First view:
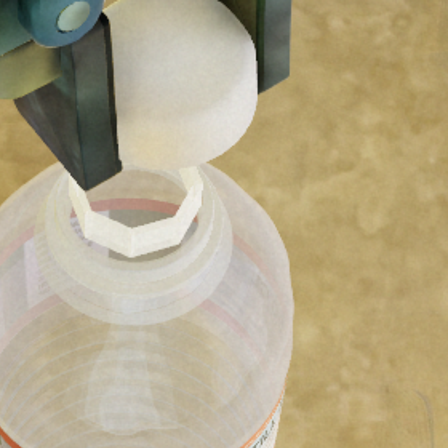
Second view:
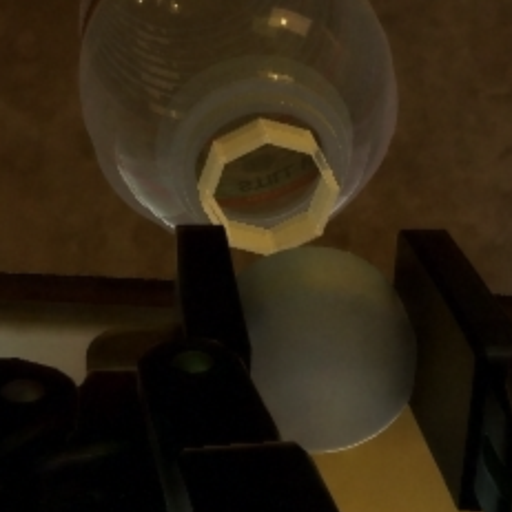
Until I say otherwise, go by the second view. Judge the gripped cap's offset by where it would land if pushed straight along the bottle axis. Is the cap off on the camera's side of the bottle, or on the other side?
the other side

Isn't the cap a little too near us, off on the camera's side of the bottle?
No

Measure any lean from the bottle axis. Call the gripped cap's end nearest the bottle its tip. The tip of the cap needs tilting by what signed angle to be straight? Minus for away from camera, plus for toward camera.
+4°

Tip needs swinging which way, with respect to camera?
Toward the camera.

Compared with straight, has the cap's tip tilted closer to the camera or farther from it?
Farther from the camera.
